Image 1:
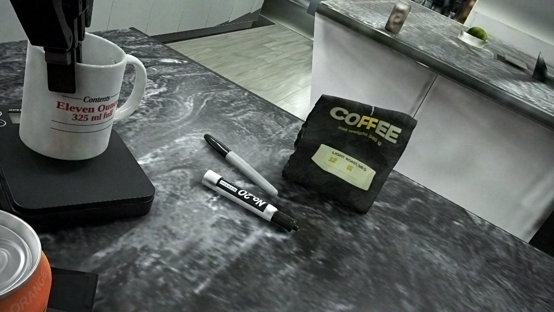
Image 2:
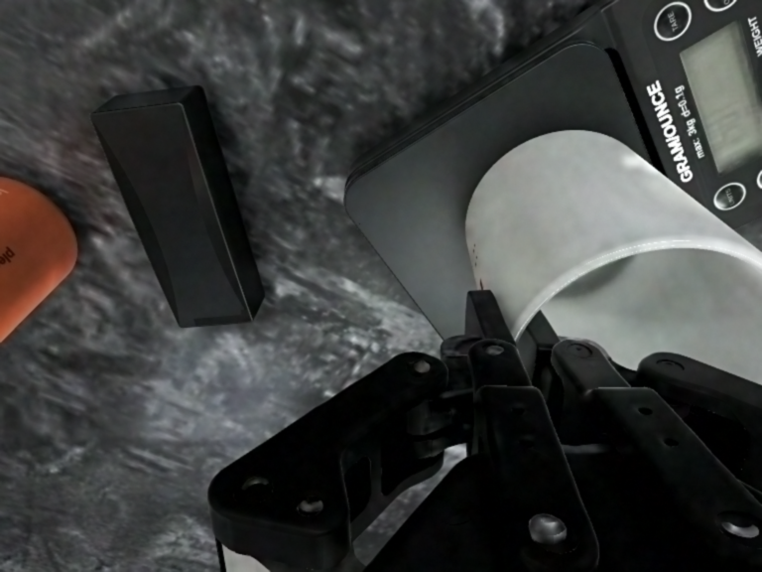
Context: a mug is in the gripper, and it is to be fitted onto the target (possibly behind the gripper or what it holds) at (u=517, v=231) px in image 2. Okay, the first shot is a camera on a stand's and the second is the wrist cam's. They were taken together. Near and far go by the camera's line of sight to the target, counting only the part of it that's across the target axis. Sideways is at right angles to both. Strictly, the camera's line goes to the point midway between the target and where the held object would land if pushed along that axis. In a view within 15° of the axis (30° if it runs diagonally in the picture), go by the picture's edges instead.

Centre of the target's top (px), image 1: (73, 160)
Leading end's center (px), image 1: (65, 138)
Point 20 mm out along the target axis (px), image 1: (76, 143)
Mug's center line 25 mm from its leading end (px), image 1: (68, 115)
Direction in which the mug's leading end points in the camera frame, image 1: [-0.33, 0.83, 0.44]
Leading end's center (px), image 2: (556, 220)
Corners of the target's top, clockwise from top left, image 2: (329, 194), (598, 24), (694, 267), (463, 369)
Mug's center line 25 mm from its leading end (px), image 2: (572, 247)
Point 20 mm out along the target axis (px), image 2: (525, 252)
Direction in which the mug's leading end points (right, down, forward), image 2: [0.02, -0.54, 0.84]
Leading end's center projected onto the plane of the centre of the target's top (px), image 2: (548, 205)
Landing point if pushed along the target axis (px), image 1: (62, 150)
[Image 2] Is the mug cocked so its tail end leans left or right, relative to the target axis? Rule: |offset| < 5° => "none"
none
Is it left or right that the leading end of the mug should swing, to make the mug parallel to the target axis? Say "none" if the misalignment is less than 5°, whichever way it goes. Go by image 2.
none
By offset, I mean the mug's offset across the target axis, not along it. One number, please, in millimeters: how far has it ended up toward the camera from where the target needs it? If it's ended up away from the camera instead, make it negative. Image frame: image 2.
+6 mm
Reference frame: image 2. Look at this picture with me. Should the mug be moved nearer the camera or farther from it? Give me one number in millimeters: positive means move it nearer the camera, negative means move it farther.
-6 mm
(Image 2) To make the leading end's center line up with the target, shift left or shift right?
Left
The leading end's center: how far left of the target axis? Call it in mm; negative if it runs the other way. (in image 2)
-17
